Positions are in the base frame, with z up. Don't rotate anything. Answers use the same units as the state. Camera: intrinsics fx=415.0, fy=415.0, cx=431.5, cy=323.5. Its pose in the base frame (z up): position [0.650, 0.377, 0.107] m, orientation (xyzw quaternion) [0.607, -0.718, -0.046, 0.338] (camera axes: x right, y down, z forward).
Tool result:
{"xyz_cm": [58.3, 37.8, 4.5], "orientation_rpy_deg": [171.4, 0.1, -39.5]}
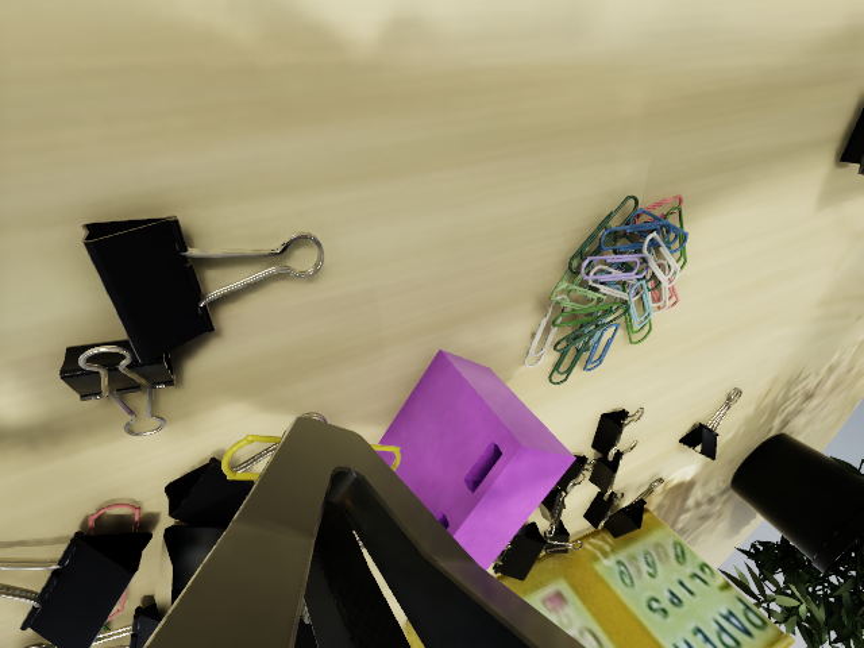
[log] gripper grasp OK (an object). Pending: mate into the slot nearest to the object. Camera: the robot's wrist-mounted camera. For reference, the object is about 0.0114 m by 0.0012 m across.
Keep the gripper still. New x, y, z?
[58.3, 37.8, 4.5]
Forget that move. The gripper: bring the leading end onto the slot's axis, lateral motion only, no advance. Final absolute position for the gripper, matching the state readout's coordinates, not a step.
[58.6, 37.6, 4.5]
